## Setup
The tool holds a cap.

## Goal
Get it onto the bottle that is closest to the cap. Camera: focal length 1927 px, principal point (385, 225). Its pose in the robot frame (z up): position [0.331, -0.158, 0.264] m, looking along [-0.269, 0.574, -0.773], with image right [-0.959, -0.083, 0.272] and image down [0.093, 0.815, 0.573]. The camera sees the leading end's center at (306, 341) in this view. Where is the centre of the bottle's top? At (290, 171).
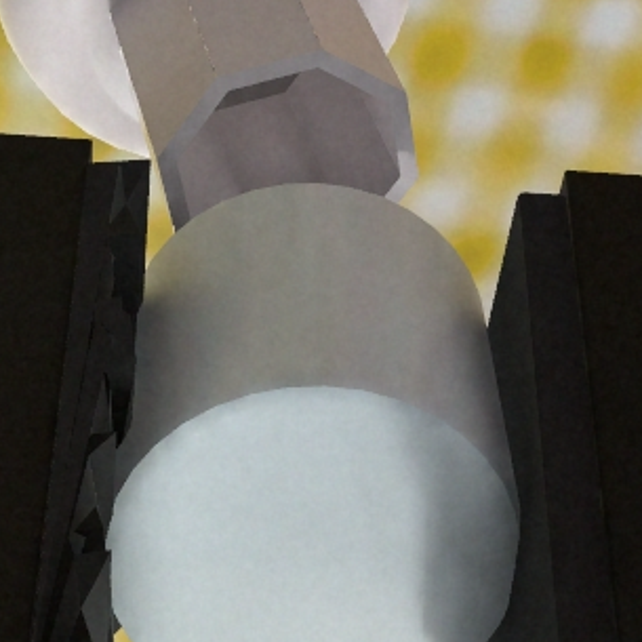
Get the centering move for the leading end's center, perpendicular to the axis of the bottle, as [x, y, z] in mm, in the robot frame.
[-1.4, -6.4, 0.0]

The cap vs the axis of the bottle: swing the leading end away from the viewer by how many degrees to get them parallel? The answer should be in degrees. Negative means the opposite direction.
-12

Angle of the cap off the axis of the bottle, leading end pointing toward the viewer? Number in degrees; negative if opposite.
-12

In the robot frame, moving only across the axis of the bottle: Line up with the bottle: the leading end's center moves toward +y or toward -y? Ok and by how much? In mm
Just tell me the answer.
6.4 mm -y

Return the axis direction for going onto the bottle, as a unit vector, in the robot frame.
[0.00, 0.00, -1.00]

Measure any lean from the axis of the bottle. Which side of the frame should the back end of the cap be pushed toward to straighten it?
Right

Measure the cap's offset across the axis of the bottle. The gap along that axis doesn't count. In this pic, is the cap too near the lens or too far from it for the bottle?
Too far

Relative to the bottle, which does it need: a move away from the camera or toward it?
toward
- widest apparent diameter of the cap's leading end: 359 px
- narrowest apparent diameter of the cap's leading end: 305 px
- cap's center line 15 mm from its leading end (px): (310, 460)
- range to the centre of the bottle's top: 14.5 cm
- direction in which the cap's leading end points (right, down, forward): [-0.05, -0.47, 0.88]
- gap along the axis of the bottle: 12.4 mm
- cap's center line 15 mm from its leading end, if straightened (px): (361, 482)
